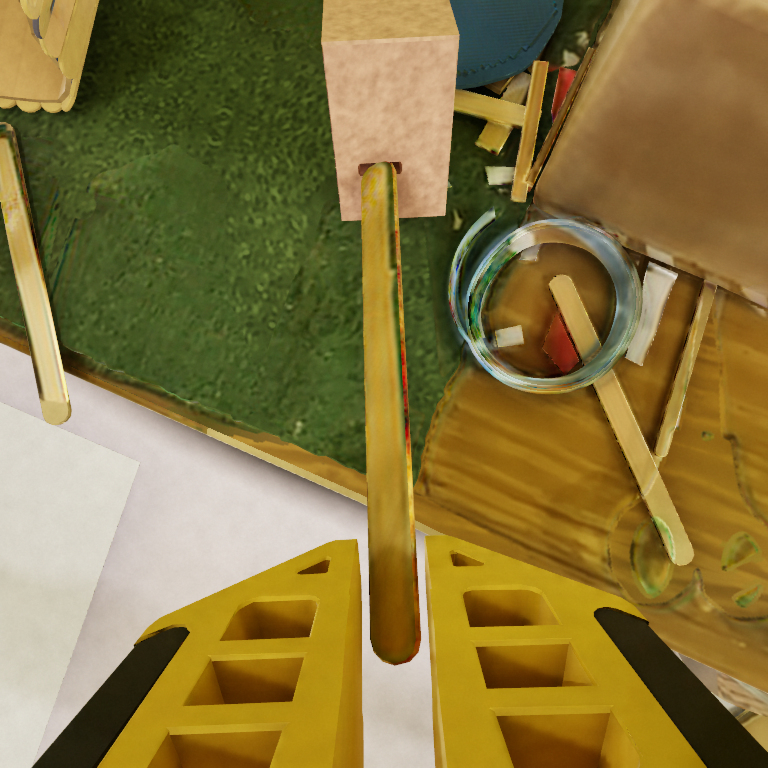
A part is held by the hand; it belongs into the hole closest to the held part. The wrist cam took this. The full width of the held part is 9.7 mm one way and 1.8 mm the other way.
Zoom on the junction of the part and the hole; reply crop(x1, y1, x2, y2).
crop(240, 110, 420, 290)
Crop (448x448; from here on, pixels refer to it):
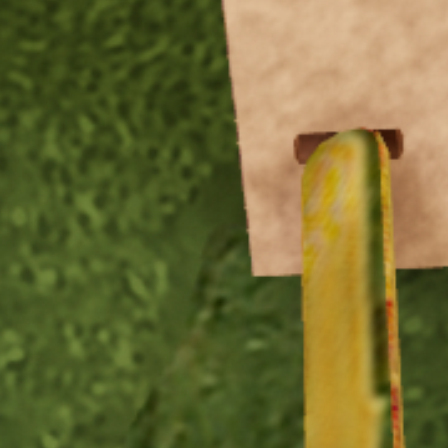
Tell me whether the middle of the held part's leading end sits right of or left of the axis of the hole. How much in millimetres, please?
Left, 0.5 mm
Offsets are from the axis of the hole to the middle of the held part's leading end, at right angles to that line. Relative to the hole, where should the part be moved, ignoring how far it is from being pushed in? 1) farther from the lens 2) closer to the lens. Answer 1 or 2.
1
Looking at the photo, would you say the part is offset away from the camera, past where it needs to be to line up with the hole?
No
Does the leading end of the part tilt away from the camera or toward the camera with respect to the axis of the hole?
Toward
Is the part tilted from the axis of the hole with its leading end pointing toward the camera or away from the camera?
Toward
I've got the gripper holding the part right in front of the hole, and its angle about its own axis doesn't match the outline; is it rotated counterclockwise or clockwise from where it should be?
It's rotated 27° counterclockwise from where it should be.
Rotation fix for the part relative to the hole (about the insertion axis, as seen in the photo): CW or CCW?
CW
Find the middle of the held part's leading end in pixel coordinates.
(343, 135)
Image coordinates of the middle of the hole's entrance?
(348, 146)
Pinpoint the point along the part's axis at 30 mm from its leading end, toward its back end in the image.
(352, 379)
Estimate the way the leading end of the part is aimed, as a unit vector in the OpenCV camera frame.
[-0.03, -0.93, 0.38]
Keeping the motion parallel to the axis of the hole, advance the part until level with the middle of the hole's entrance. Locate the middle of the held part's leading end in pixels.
(343, 133)
